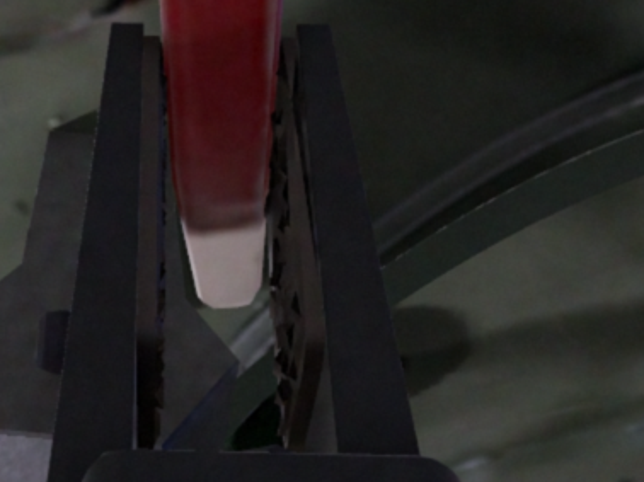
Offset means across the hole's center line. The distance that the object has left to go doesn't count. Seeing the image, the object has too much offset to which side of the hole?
The right
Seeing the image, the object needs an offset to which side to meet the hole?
The left
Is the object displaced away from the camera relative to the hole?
No
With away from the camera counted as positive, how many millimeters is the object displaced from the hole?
-4 mm
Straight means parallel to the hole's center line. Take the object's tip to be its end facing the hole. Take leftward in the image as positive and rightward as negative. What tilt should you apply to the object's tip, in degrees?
8.8°
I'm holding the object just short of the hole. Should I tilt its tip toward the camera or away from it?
Toward the camera.
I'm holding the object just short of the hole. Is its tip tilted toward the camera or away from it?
Away from the camera.
